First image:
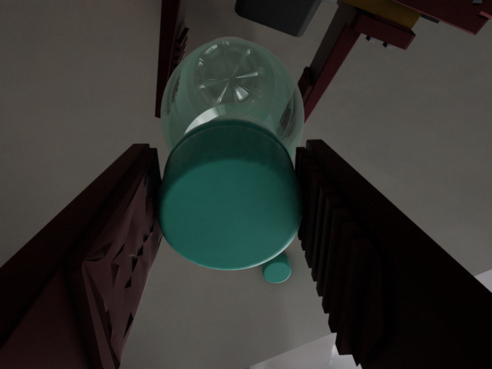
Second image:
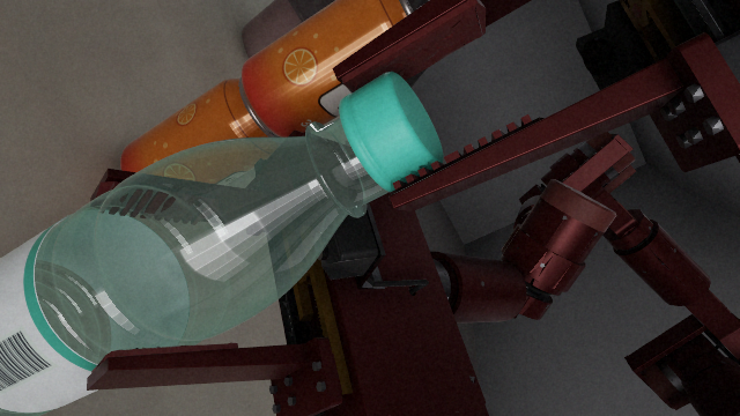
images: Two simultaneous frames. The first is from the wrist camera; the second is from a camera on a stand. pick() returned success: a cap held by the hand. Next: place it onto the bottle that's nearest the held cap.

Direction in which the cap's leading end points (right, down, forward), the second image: [-0.82, 0.43, 0.38]
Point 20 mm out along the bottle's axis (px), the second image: (395, 138)
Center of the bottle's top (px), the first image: (235, 161)
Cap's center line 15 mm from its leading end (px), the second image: (412, 120)
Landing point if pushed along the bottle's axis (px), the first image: (229, 162)
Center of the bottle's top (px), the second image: (340, 168)
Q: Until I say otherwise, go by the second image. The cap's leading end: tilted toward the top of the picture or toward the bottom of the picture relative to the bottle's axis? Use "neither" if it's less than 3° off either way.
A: neither
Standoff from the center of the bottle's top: 12.4 mm
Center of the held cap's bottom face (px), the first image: (229, 179)
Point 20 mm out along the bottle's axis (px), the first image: (237, 191)
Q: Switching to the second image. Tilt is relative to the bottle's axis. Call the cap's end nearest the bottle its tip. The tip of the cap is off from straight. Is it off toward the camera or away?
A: away
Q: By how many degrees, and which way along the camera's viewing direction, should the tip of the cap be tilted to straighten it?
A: 5° toward the camera
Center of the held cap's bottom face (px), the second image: (371, 144)
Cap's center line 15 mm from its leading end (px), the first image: (230, 213)
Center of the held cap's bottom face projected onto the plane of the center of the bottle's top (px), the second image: (338, 163)
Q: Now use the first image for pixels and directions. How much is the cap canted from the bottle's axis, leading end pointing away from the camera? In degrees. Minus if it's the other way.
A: -5
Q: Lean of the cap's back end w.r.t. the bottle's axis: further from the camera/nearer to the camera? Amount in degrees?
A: Further, 5°
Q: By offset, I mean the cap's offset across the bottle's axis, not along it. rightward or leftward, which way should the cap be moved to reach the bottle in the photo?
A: rightward
